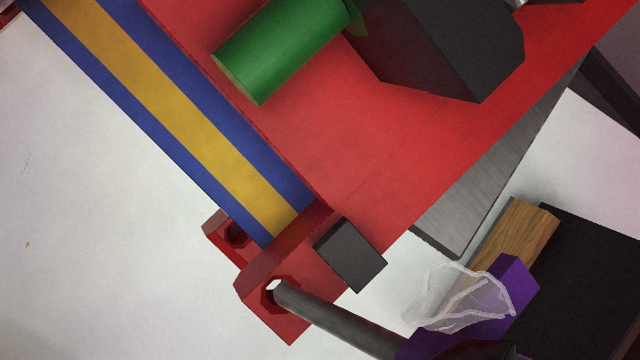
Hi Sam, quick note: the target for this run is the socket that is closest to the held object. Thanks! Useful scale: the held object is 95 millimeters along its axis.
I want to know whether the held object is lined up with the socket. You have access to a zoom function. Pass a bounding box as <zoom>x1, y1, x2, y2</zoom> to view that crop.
<zoom>200, 230, 330, 360</zoom>
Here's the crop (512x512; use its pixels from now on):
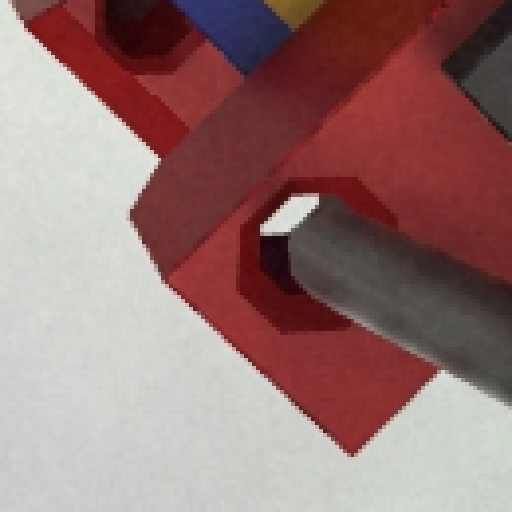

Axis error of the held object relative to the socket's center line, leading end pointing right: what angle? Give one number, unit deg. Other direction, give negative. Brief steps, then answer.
Leading end at (302, 238)
20 mm back along its center line: (433, 304)
If it were straight, that would be at (382, 351)
The difference has a component of 53.6 px right
At about 15.5 px/mm, that's 53.6 / 15.5 = 3.5 mm
Its tail end leans asin(3.5 / 20) = 10° that way, so its leading end points left
Answer: -10

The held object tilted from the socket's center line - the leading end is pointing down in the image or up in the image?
down

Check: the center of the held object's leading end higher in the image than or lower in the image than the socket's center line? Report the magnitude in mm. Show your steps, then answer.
Leading end at (302, 238), socket at (318, 255)
Gap along the axis ≈ 1.8 mm
Pushed straight in, it lands at (296, 228)
Its miss has a component of 28.9 px up in the image
Scale that way ≈ 13.51 px/mm
Offset = 28.9 / 13.51 = 2.1 mm
Answer: higher, 2.1 mm
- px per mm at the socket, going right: 14.0
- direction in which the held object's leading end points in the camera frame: [-0.46, -0.07, 0.88]
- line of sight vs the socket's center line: 26 degrees
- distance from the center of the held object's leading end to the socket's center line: 2.6 mm
